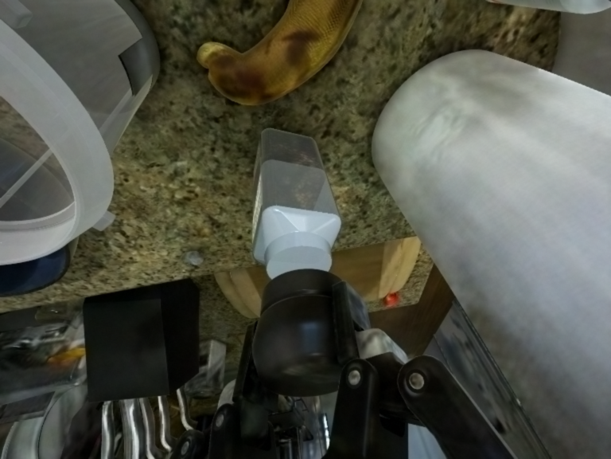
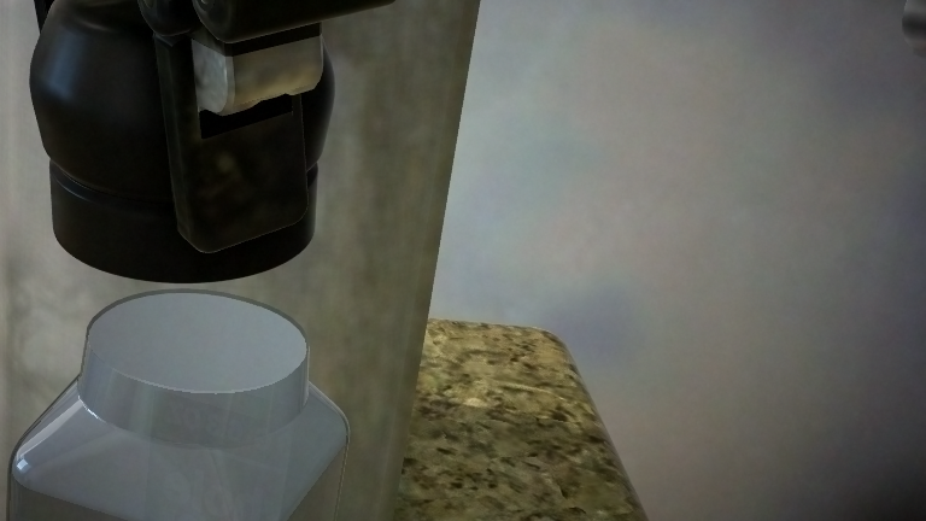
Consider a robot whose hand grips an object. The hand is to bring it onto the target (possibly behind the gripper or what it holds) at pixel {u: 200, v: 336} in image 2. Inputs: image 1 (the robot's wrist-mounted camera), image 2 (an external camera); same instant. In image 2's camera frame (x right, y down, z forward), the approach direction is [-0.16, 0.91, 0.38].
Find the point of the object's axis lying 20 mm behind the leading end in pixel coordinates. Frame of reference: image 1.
(307, 330)
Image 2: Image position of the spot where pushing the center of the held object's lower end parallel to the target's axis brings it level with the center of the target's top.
(177, 331)
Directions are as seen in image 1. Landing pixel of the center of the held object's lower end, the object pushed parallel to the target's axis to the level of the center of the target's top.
(300, 264)
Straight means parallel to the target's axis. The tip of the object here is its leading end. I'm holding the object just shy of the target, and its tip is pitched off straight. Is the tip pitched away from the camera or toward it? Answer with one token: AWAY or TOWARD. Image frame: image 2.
AWAY
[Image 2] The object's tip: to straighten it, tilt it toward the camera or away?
Toward, by 3°.
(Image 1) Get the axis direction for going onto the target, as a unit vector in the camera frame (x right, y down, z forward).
[-0.14, -0.70, 0.70]
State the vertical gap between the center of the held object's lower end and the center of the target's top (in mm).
22.2
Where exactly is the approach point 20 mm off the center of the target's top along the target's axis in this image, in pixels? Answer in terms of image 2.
(209, 240)
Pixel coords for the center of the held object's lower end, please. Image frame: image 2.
(186, 225)
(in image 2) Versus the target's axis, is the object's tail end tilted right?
no
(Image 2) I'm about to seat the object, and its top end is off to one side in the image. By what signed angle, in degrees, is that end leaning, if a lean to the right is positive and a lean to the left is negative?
-4°
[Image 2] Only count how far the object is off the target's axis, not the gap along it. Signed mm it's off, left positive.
4.4 mm
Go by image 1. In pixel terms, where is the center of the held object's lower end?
(305, 295)
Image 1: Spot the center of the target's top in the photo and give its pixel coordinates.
(299, 268)
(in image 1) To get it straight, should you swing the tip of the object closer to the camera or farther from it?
closer
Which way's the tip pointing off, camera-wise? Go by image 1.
Away from the camera.
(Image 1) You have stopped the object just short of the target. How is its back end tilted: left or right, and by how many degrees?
Left, 3°
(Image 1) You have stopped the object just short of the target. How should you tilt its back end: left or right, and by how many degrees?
Right, 3°
